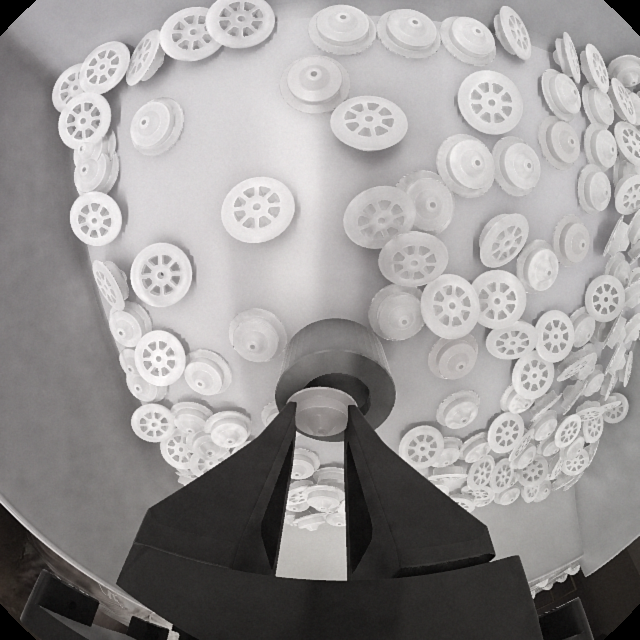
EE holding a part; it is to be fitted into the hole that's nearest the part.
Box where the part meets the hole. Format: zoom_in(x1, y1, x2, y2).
zoom_in(230, 310, 390, 470)
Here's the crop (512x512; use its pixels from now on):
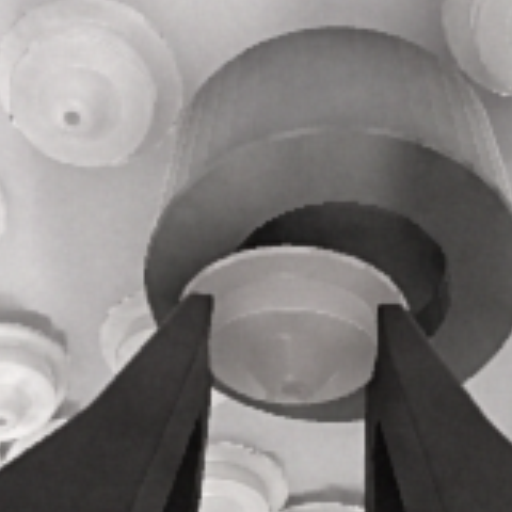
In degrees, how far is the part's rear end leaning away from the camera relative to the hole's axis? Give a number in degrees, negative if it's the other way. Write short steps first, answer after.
If it were straight, the part would be seen about 41° from end-on
It's seen about 54° from end-on
Its rear end leans 54 - 41 = 13° away from the camera, so its leading end points toward the camera
Answer: 13
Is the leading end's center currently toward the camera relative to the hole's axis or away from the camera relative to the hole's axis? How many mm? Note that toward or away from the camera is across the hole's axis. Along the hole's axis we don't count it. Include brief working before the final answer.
Leading end at [293, 312], hole at [338, 295]
Gap along the axis ≈ 3.8 mm
Pushed straight in, it lands at [294, 293]
Its miss has a component of 2.7 px toward the camera
Scale that way ≈ 5.88 px/mm
Offset = 2.7 / 5.88 = 0.5 mm
Answer: toward, 0.5 mm
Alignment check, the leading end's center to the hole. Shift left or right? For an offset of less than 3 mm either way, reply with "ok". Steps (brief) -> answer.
Leading end at [293, 312], hole at [338, 295]
Gap along the axis ≈ 3.8 mm
Pushed straight in, it lands at [294, 293]
Its miss has a component of 43.7 px left
Scale that way ≈ 7.82 px/mm
Offset = 43.7 / 7.82 = 5.6 mm
Answer: right
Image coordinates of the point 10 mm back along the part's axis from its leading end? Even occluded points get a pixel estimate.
[291, 379]
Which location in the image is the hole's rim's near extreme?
[339, 201]
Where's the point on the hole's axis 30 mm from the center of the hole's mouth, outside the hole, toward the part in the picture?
[343, 478]
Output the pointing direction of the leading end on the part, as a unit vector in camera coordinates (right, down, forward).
[0.04, -0.60, 0.80]
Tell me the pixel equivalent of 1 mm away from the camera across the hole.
5.9
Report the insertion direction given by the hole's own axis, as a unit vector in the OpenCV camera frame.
[0.02, -0.41, 0.91]
